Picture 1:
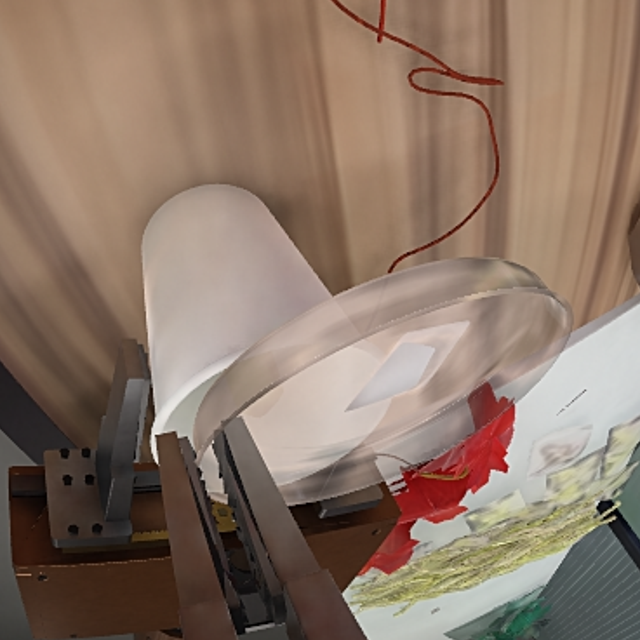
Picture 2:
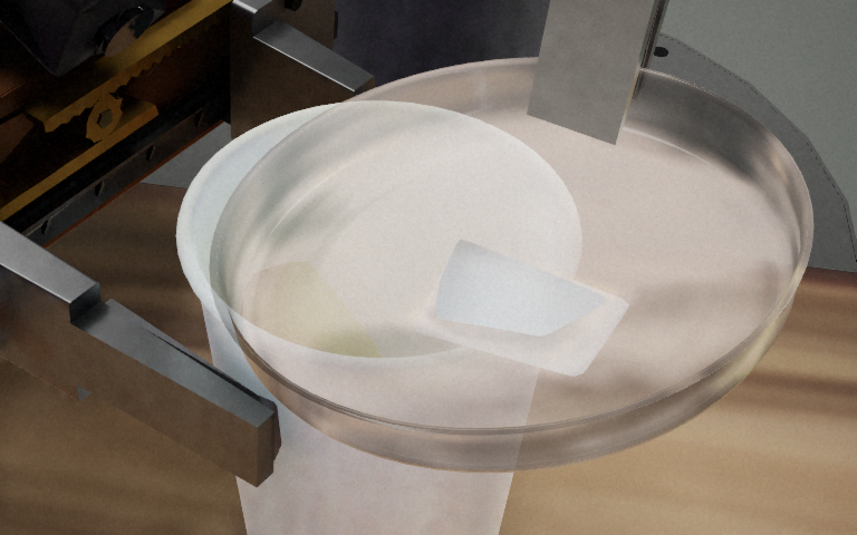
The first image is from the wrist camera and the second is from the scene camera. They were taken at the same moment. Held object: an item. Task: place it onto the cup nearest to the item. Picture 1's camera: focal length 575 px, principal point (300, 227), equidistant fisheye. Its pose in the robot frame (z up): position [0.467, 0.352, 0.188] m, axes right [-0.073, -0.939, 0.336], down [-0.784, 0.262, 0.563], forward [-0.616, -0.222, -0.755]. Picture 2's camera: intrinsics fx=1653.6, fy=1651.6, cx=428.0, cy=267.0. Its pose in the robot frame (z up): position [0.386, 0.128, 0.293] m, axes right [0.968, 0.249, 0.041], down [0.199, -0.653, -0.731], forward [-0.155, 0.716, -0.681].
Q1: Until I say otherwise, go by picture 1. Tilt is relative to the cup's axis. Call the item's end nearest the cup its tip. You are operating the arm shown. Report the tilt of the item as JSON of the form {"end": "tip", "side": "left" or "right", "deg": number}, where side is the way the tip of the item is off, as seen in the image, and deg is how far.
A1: {"end": "tip", "side": "right", "deg": 3}
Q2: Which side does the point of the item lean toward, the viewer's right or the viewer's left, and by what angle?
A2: The viewer's right, 3°
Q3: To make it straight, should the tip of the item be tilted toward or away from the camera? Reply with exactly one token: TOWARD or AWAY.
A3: AWAY
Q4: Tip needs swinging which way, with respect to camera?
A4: Away from the camera.
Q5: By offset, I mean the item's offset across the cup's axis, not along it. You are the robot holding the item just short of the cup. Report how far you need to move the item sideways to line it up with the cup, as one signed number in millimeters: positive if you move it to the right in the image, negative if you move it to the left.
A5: -26.9 mm
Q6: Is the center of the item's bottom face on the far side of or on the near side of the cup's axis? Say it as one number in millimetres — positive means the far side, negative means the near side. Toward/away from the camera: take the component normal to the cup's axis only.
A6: -22.2
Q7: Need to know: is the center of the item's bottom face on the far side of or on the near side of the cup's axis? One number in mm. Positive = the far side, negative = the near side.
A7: -22.2
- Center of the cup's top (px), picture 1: (279, 428)
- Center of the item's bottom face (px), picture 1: (377, 382)
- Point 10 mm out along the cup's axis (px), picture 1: (291, 457)
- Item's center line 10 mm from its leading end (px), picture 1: (394, 419)
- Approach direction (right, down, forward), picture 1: [-0.34, -0.56, 0.76]
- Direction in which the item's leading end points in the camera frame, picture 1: [-0.32, -0.69, 0.65]
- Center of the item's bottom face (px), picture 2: (511, 275)
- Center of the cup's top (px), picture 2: (380, 220)
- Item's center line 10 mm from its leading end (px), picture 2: (506, 225)
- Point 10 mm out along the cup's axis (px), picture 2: (381, 176)
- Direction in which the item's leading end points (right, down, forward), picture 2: [0.12, 0.77, 0.63]
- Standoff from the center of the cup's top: 14.1 mm
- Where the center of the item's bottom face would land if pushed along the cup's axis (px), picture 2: (505, 338)
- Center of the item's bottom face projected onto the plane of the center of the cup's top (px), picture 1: (353, 340)
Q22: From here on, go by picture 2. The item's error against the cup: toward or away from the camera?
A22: Toward
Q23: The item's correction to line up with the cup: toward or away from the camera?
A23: Away
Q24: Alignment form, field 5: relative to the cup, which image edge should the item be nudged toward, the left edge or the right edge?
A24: Left edge
